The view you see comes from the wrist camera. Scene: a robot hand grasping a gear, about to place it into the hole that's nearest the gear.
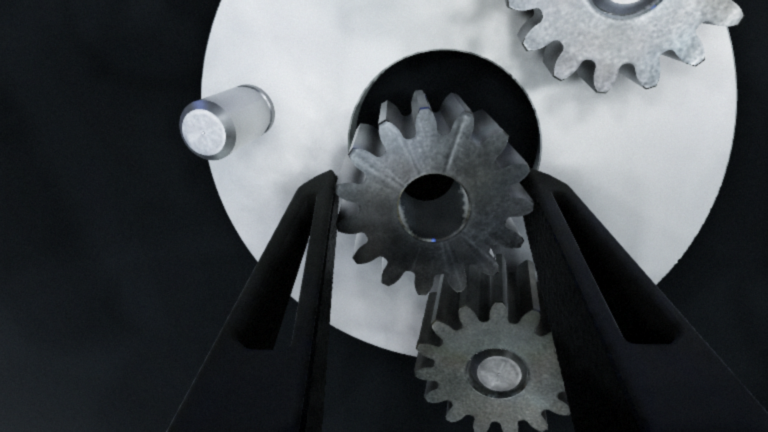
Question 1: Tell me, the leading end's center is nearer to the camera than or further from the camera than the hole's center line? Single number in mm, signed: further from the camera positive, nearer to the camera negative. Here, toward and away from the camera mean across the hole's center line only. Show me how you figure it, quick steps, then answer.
Leading end at (426, 173), hole at (441, 149)
Gap along the axis ≈ 5.3 mm
Pushed straight in, it lands at (428, 166)
Its miss has a component of 20.3 px further from the camera
Scale that way ≈ 3.63 px/mm
Offset = 20.3 / 3.63 = 5.6 mm
Answer: 5.6

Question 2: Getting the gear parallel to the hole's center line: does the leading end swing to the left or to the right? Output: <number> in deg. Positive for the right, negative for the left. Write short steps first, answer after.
Leading end at (426, 173)
20 mm back along its center line: (431, 198)
If it were straight, that would be at (415, 201)
The difference has a component of 14.4 px to the right
At about 4.5 px/mm, that's 14.4 / 4.5 = 3.2 mm
Its rear end leans asin(3.2 / 20) = 9° that way, so its leading end points to the left
Answer: 9

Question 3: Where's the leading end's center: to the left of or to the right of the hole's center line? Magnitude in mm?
1.5 mm left

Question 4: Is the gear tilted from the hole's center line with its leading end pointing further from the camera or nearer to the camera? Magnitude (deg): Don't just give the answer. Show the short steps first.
Leading end at (426, 173)
20 mm back along its center line: (431, 198)
If it were straight, that would be at (415, 201)
The difference has a component of 7.7 px nearer to the camera
At about 4.16 px/mm, that's 7.7 / 4.16 = 1.9 mm
Its rear end leans asin(1.9 / 20) = 5° that way, so its leading end points further from the camera
Answer: 5 degrees further

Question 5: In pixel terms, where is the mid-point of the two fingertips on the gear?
(429, 180)

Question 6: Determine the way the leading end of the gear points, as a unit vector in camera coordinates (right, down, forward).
[0.02, -0.36, 0.93]

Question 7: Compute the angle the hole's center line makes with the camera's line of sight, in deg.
17

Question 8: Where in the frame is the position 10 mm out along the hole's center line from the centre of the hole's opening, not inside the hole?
(437, 161)

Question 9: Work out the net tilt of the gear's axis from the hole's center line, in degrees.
11
